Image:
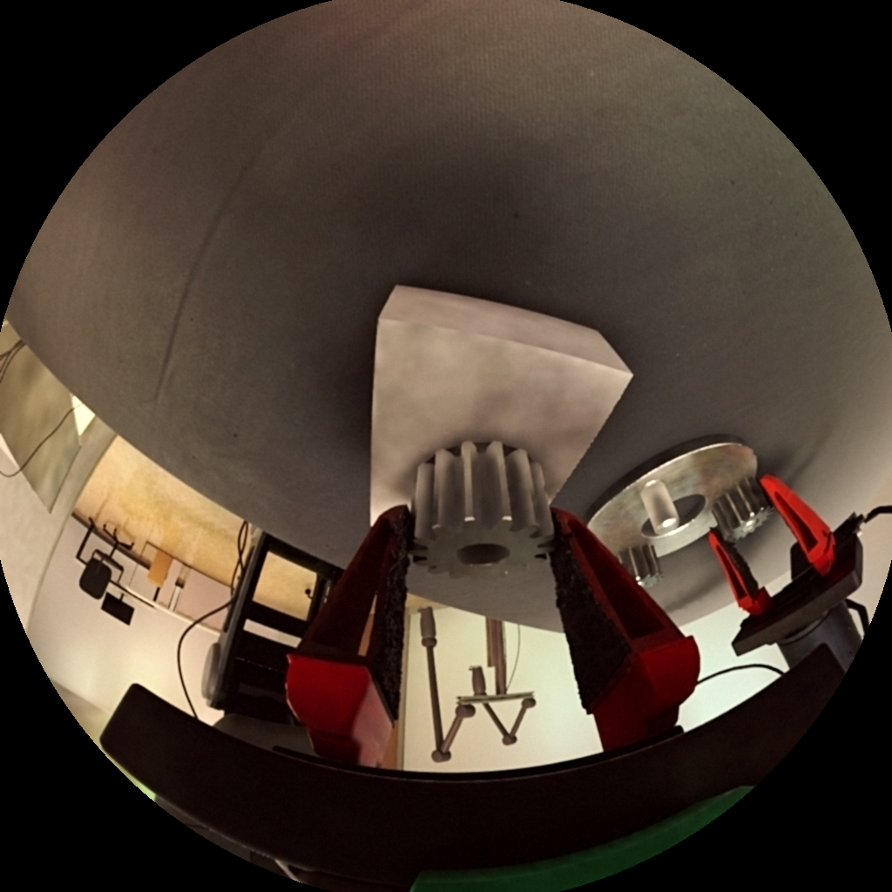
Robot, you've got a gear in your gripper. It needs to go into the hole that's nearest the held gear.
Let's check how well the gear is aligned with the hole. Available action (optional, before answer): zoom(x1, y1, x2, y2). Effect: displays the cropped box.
zoom(330, 380, 590, 640)
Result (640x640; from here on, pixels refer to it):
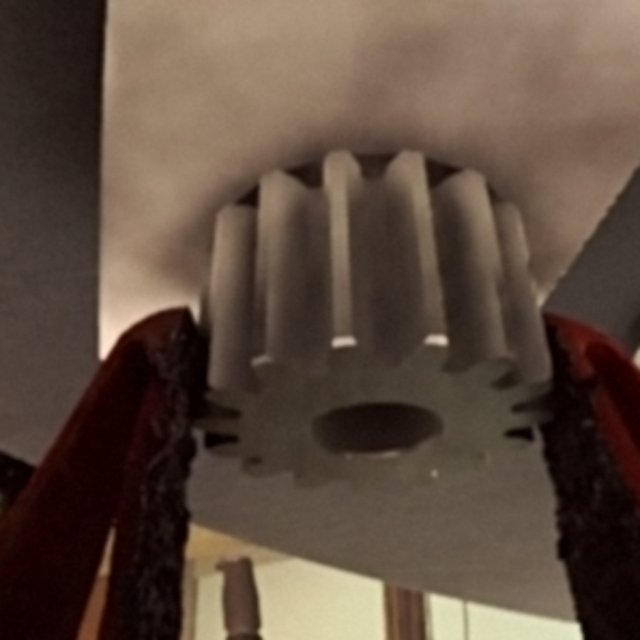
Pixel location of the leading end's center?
(365, 259)
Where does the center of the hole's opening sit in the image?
(365, 263)
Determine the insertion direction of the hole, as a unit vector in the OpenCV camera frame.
[0.01, -0.71, 0.71]
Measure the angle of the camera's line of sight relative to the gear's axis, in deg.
53
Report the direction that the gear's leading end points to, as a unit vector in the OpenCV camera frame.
[0.02, -0.72, 0.69]
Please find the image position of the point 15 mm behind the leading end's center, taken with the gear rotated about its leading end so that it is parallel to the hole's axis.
(372, 356)
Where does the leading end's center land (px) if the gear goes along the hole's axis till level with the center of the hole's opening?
(364, 243)
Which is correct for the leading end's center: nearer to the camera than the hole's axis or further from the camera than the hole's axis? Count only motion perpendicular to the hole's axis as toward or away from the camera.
Nearer
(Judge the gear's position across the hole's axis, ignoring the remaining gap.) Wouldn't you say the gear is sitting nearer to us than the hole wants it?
Yes
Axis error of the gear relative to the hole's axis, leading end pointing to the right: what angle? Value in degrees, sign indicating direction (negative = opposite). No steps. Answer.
0
